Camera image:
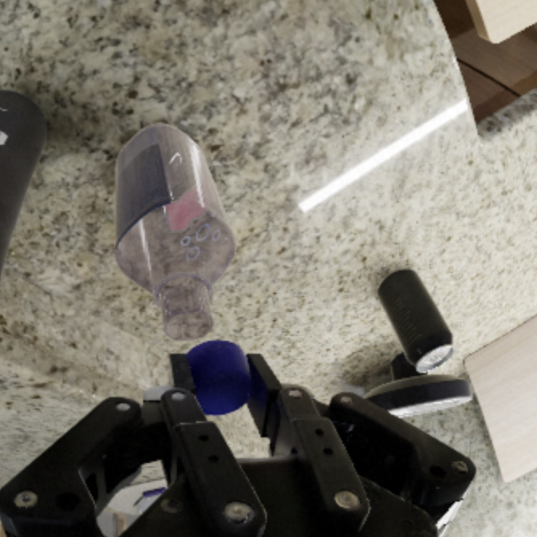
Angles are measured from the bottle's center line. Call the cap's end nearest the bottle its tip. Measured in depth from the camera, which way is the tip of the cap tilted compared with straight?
Away from the camera
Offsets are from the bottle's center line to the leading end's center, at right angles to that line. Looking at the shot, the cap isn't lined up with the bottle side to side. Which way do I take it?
Left
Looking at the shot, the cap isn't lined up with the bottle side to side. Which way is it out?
Right
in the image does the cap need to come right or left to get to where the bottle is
left
